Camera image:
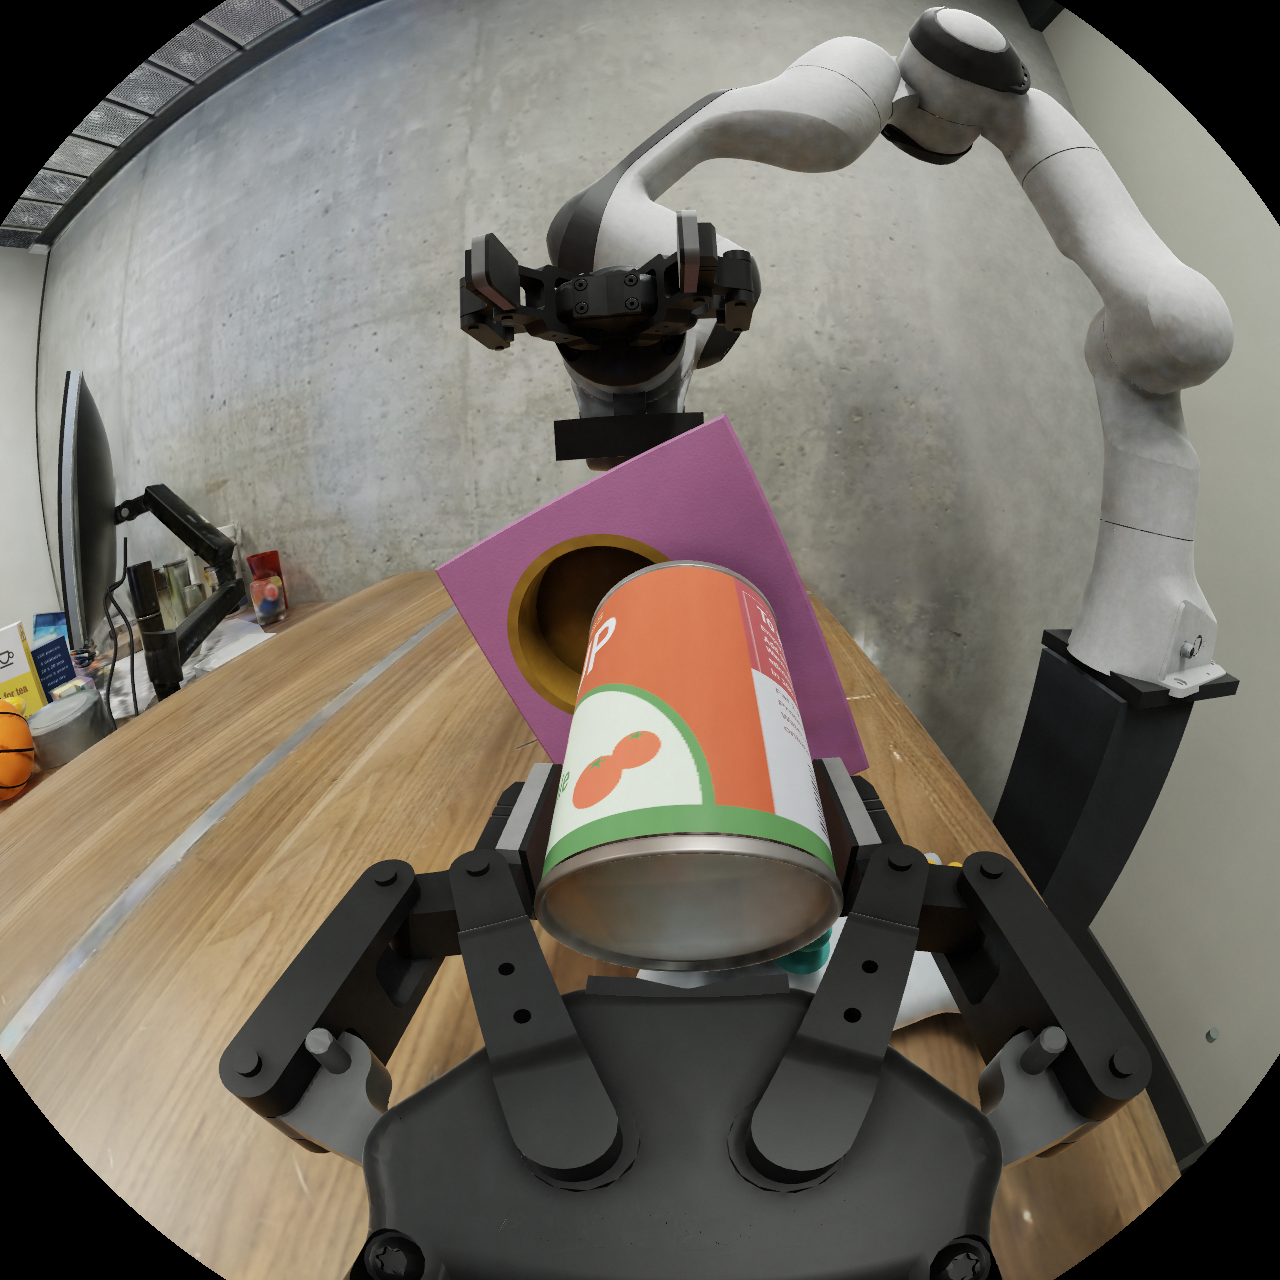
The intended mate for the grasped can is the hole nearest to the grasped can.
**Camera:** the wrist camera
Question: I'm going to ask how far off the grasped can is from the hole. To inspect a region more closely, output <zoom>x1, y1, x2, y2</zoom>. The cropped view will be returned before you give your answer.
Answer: <zoom>370, 410, 1010, 1050</zoom>
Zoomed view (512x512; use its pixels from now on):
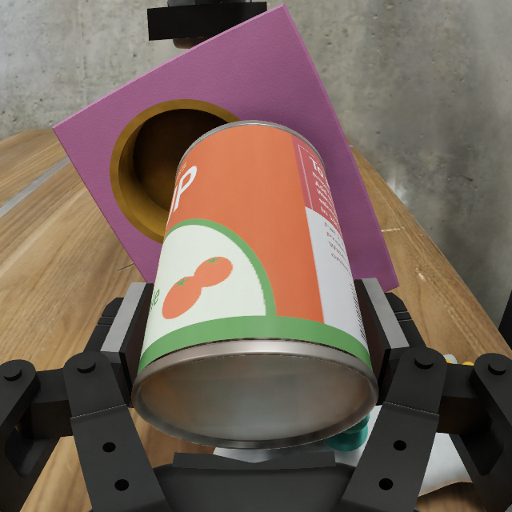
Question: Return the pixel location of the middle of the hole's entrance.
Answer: (186, 178)
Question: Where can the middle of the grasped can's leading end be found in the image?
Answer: (251, 187)
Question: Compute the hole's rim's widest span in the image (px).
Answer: 140
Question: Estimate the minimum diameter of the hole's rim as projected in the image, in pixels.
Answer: 131
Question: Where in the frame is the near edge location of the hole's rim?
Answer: (197, 109)
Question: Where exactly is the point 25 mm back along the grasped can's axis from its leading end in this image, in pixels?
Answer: (252, 226)
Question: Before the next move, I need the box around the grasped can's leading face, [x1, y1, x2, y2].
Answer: [176, 119, 326, 242]
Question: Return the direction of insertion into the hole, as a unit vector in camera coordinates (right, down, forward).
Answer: [0.07, -0.34, 0.94]
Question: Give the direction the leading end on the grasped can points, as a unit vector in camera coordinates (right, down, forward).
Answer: [0.05, -0.59, 0.81]
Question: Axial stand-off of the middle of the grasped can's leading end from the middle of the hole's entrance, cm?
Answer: 1.44 cm
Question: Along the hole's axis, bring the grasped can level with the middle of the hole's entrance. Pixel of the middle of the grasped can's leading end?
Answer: (250, 176)
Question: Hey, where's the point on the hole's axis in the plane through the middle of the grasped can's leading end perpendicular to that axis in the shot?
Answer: (182, 189)
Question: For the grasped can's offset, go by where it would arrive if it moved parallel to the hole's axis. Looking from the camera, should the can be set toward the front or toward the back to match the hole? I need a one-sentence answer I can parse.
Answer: It should be set toward the back.
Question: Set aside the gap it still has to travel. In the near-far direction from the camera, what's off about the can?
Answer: It's too near the camera.
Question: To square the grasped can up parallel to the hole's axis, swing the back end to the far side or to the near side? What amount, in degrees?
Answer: 16° to the near side
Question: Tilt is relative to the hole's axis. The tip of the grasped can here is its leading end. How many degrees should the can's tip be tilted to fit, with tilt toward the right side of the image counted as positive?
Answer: 4°
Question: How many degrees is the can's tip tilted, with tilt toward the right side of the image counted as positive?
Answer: -4°
